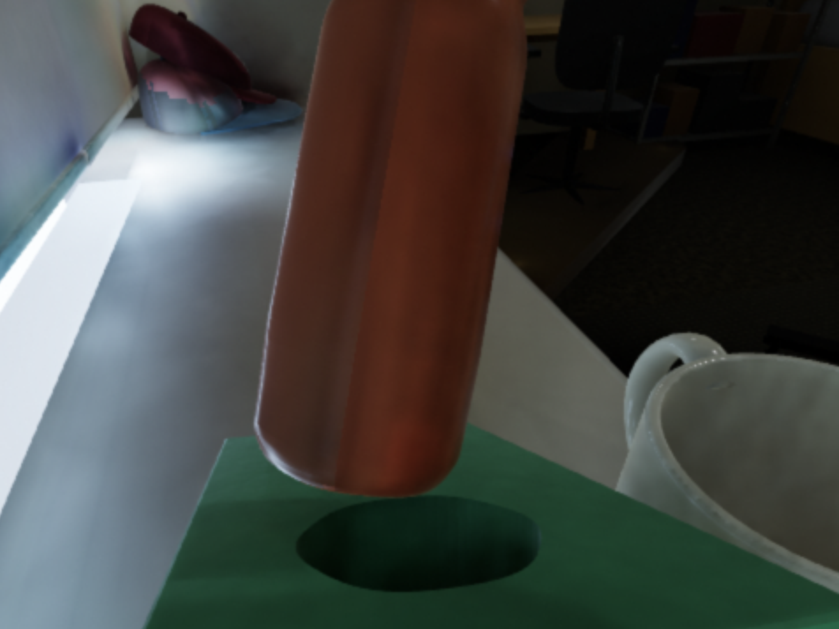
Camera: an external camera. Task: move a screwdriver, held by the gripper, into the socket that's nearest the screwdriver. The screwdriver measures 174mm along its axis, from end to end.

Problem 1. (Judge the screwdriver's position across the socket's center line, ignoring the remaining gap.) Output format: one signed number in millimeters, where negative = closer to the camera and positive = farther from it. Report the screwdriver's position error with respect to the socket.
4.4
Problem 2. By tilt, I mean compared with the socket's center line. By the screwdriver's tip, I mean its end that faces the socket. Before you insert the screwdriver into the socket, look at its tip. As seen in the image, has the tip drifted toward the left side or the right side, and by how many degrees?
The left side, 12 degrees
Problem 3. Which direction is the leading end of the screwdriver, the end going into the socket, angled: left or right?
left
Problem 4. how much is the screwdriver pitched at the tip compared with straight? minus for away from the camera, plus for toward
-5°
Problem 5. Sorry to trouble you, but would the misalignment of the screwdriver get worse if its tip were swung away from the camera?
Yes
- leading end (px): [355, 462]
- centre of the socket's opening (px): [418, 533]
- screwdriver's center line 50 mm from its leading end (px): [409, 138]
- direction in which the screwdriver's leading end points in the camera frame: [-0.17, 0.97, 0.19]
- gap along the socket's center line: 10.7 mm
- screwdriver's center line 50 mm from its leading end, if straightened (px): [337, 141]
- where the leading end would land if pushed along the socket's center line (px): [358, 526]
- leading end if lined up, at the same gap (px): [416, 466]
